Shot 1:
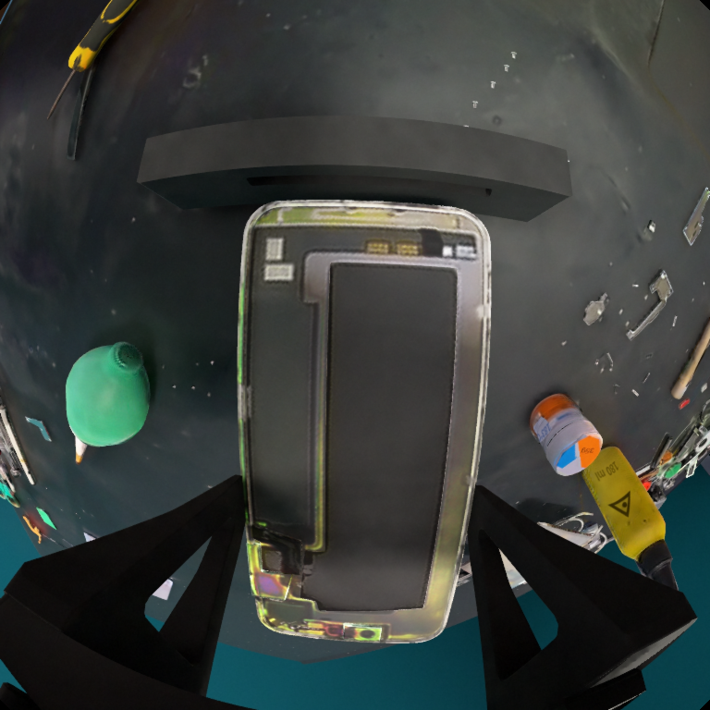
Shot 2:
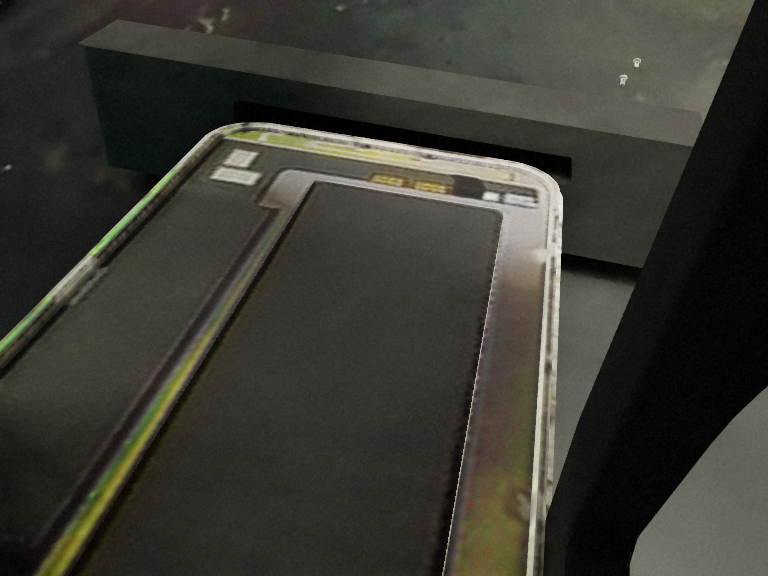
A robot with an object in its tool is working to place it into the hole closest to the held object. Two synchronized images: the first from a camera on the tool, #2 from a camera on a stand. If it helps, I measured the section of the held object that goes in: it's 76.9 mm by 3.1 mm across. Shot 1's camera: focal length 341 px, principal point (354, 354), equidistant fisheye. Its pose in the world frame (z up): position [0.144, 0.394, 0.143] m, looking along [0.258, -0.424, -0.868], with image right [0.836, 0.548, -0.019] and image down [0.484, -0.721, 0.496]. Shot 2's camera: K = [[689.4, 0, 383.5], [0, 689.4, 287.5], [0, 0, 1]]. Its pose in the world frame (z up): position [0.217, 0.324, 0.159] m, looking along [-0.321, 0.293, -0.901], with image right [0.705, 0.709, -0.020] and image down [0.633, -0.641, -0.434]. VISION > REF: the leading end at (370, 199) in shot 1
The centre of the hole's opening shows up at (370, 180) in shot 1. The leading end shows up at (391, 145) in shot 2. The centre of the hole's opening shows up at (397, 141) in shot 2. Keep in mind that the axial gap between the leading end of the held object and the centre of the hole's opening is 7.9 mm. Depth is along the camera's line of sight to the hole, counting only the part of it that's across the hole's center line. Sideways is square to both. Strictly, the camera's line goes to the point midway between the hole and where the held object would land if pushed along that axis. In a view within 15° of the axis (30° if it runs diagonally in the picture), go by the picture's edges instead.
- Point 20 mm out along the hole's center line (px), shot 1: (367, 239)
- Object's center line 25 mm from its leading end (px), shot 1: (366, 278)
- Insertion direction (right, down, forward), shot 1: [0.05, -1.00, -0.08]
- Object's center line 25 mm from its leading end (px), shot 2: (361, 201)
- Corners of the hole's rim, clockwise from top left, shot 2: (233, 99), (576, 158), (569, 186), (235, 126)
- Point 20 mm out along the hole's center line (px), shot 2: (376, 184)
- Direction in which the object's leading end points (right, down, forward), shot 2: [0.24, -0.59, 0.77]
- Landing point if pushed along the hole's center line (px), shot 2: (398, 130)
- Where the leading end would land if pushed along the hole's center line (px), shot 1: (371, 176)

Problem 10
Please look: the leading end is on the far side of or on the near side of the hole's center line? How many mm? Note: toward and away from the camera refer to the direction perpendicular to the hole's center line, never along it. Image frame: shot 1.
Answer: 3.0 mm to the near side

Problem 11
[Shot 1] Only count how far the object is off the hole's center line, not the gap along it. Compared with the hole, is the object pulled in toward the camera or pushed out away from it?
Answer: Pulled in

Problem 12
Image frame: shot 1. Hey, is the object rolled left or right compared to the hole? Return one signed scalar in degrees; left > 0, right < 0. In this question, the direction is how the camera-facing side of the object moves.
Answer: 1

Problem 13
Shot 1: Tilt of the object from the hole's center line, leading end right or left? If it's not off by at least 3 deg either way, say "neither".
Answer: neither

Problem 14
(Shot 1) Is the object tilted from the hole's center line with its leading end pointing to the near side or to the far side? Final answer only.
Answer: Far side

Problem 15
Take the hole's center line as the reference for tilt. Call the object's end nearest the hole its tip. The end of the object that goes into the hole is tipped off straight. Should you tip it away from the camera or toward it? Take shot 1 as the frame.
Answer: toward
